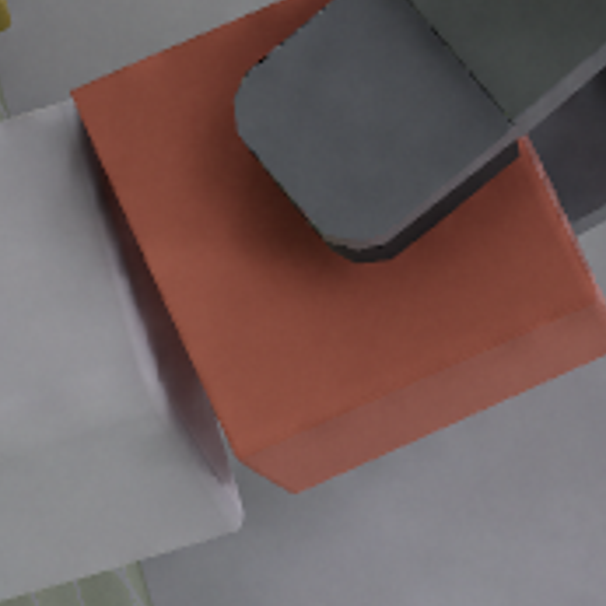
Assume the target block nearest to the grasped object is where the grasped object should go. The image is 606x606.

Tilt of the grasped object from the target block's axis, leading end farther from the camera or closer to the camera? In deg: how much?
Closer, 2 degrees
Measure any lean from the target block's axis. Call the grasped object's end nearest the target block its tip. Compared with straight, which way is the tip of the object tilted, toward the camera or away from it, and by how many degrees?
Toward the camera, 2°
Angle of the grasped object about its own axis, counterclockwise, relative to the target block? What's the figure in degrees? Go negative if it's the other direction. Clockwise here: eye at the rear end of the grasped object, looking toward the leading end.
18
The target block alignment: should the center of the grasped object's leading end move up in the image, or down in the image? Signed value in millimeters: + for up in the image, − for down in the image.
0
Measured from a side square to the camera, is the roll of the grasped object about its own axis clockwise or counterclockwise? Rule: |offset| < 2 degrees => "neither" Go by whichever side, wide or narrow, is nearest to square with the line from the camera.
Clockwise
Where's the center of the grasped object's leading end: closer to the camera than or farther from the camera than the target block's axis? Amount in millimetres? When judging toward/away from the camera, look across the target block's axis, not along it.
Unclear from this view: somewhere between 8 mm closer and 5 mm farther. I'd look again from closer, or from another side.
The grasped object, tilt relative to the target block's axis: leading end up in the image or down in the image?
Down
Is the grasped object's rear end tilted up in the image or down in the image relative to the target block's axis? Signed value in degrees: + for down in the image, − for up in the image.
-5
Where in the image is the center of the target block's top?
(163, 311)
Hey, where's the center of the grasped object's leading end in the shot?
(180, 301)
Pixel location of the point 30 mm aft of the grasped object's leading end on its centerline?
(487, 157)
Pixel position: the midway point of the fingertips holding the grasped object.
(308, 249)
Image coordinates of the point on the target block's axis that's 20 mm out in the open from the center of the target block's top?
(374, 234)
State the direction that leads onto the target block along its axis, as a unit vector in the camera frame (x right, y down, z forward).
[-0.94, 0.34, 0.03]
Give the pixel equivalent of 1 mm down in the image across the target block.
11.2
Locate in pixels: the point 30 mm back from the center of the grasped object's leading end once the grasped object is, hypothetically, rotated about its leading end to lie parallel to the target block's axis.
(499, 185)
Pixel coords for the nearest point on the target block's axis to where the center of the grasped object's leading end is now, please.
(184, 303)
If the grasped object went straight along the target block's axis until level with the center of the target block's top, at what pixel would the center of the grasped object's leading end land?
(160, 309)
